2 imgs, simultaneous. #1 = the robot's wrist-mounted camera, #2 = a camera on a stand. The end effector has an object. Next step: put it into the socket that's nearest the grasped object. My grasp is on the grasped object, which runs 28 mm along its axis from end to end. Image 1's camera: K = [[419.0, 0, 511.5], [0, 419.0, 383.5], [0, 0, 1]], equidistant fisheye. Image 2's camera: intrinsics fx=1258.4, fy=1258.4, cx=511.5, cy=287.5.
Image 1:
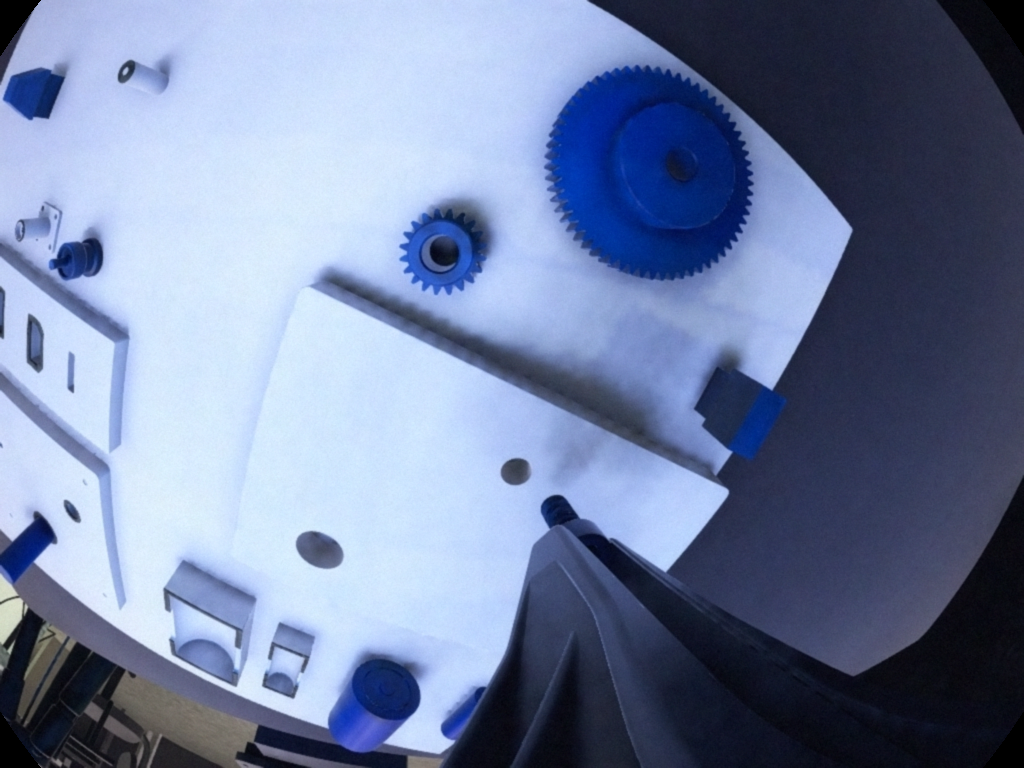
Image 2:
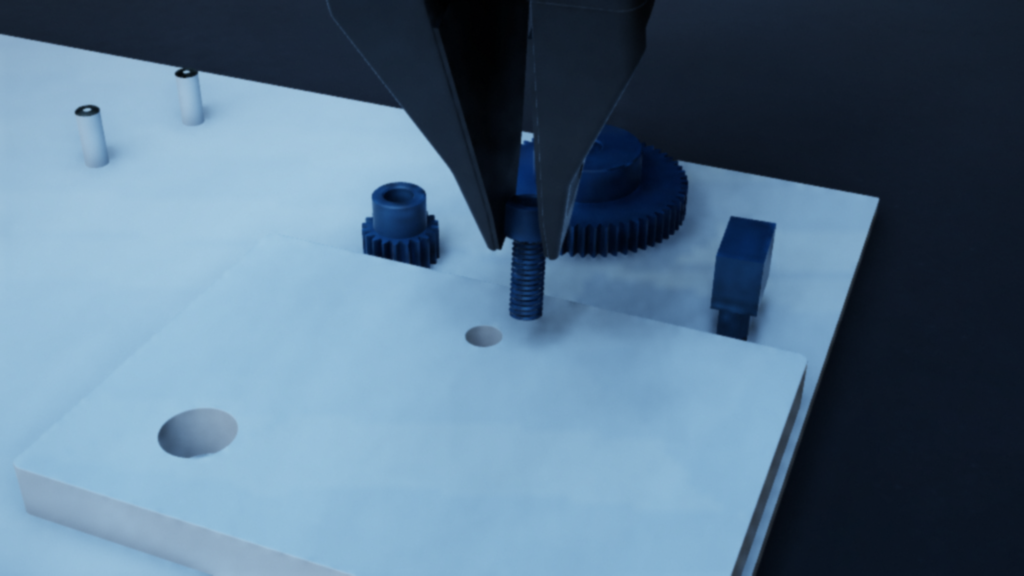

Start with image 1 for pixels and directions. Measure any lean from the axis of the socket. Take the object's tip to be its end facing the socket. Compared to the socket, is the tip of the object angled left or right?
Left.
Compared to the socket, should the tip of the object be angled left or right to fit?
Right.
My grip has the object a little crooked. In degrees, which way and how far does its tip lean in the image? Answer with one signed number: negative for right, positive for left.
6°
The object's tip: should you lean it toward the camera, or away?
toward
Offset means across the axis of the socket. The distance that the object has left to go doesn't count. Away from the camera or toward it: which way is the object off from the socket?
away
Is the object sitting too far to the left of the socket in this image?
No
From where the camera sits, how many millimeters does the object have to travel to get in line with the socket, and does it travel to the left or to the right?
8 mm, to the left
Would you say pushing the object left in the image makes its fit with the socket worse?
No
